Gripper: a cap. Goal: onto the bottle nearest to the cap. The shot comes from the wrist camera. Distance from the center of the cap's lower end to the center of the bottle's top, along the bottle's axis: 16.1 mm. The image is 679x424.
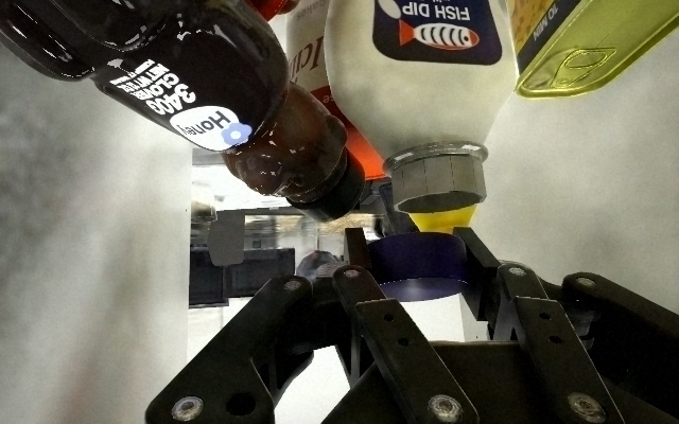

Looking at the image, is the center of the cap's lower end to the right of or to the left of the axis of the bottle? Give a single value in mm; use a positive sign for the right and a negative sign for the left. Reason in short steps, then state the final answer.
Leading end at (411, 249), bottle at (438, 203)
Gap along the axis ≈ 16.1 mm
Pushed straight on, it lands at (407, 210)
Its miss has a component of 31.5 px to the left
Scale that way ≈ 2.57 px/mm
Offset = 31.5 / 2.57 = 12.3 mm
Answer: -12.3
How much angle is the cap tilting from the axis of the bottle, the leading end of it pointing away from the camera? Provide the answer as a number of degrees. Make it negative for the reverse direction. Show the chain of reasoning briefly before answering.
If it were straight, the cap would be seen about 83° from end-on
It's seen about 71° from end-on
Its rear end leans 83 - 71 = 12° nearer to the camera, so its leading end points further from the camera
Answer: 12
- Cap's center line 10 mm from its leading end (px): (414, 273)
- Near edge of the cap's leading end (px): (407, 230)
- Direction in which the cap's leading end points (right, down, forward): [-0.02, -0.91, 0.42]
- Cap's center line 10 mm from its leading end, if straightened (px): (414, 274)
